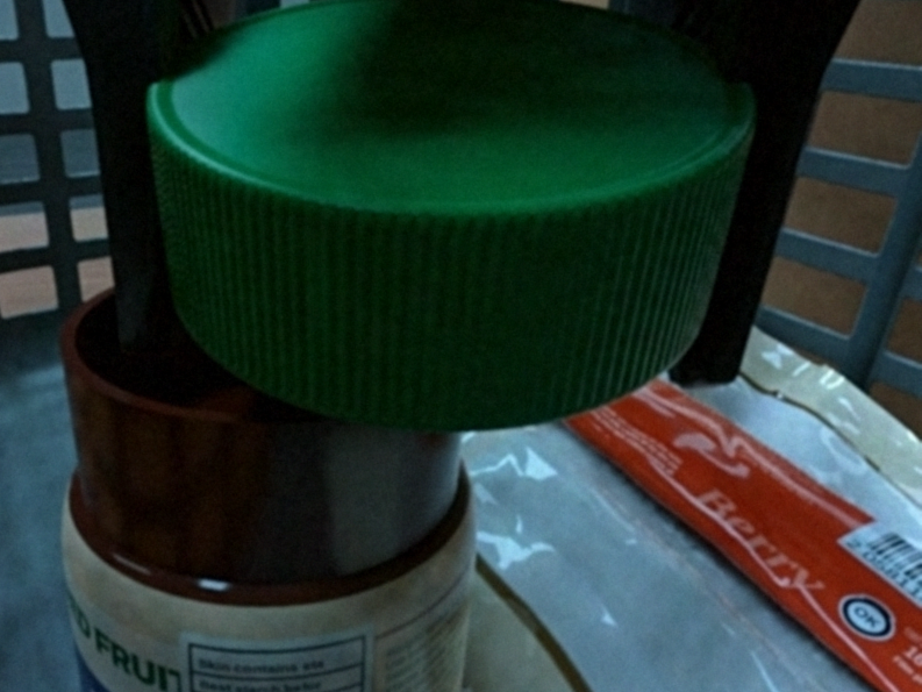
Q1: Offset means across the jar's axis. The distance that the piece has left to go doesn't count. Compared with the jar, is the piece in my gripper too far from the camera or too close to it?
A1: It's too close to the camera.
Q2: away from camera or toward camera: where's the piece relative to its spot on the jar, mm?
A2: toward camera, 5.7 mm
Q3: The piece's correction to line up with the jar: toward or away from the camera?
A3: Away
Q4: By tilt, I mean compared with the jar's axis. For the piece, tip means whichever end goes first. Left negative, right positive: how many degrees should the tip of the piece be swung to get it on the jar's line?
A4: -1.7°
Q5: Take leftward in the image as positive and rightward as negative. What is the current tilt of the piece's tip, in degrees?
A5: -1.7°
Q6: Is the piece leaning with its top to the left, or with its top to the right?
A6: Top to the left
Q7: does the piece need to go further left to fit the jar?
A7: yes
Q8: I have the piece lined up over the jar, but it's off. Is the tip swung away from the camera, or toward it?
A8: Away from the camera.
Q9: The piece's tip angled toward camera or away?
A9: away
